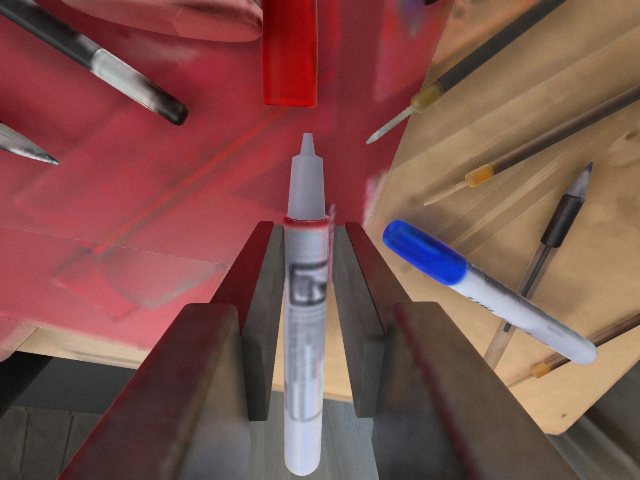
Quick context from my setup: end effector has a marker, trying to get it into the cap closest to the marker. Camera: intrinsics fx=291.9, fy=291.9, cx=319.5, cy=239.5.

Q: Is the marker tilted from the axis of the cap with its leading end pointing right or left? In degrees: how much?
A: 0°

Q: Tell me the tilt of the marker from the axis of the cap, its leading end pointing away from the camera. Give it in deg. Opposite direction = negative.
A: 9

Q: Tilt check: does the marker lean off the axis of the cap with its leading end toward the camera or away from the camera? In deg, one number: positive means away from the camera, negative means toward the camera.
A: 9
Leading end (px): (308, 133)
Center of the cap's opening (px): (289, 106)
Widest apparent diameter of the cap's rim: 45 px
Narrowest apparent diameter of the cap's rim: 1 px
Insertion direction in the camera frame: [0.05, -0.91, -0.42]
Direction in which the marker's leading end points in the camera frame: [0.04, -0.96, -0.27]
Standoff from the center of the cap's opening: 7 mm
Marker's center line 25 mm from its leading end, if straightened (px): (305, 214)
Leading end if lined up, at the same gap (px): (289, 130)
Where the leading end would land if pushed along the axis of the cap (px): (308, 107)
